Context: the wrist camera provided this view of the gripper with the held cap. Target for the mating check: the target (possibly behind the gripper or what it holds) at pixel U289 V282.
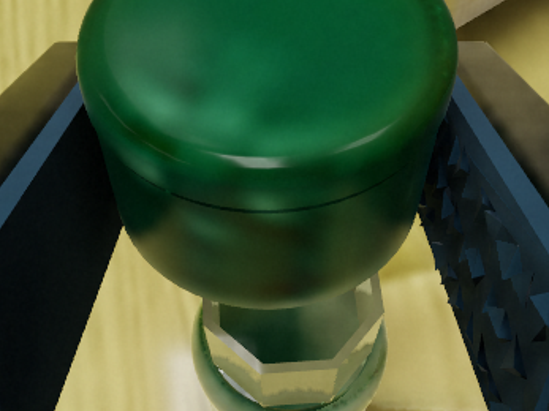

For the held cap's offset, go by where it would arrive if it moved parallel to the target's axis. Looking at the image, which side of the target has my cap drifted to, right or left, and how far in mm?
Left, 3.0 mm

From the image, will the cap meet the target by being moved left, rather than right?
No

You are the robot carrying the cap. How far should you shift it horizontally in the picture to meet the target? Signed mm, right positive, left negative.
+3.0 mm

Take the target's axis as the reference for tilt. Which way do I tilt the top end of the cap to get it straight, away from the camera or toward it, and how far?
Toward the camera, 8 degrees

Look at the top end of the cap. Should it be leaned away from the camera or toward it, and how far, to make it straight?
Toward the camera, 8 degrees
